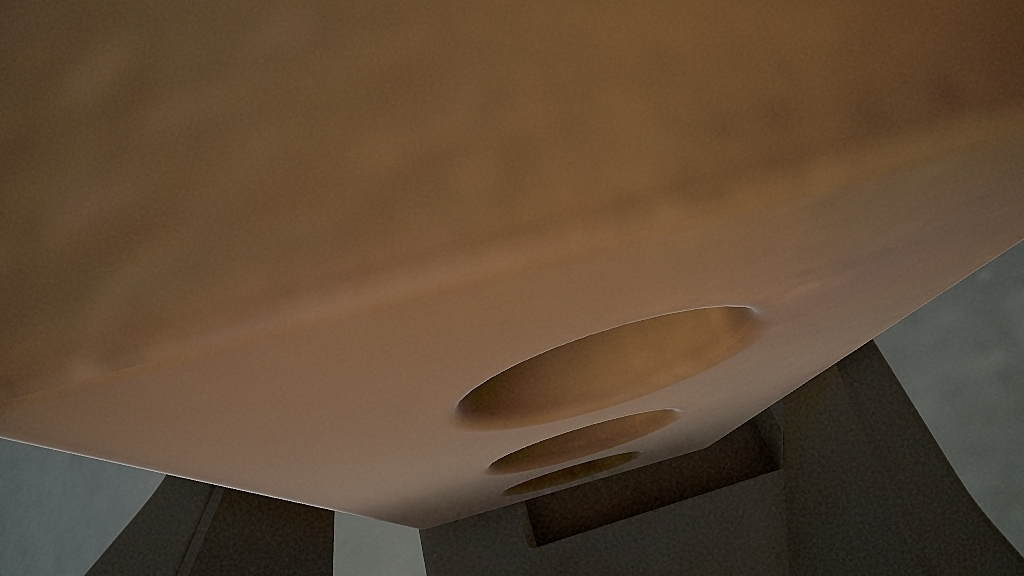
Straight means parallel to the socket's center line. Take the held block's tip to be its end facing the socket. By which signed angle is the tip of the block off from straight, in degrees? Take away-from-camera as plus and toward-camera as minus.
+11°

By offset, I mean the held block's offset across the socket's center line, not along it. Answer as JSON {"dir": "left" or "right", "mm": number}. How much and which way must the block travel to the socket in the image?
{"dir": "right", "mm": 15.7}

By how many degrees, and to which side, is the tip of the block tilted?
7° to the left

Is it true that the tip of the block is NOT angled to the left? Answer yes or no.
no

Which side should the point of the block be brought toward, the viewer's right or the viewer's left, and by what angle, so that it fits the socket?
The viewer's right, 7°
